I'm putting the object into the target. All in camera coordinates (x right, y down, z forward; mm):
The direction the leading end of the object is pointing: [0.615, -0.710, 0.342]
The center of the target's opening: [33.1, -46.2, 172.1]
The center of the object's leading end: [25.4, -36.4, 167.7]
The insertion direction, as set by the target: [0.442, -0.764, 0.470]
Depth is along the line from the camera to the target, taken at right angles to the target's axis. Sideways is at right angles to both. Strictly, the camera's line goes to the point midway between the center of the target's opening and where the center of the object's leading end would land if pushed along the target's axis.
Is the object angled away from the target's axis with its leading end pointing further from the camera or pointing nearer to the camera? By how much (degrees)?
nearer, 7.3°

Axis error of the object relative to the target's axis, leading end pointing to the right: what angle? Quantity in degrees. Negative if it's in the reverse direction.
10.5

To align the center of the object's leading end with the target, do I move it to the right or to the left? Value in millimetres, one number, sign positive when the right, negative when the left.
1.9

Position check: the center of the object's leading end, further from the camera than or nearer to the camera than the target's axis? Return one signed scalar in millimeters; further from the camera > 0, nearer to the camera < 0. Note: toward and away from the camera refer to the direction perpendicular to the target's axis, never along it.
1.9
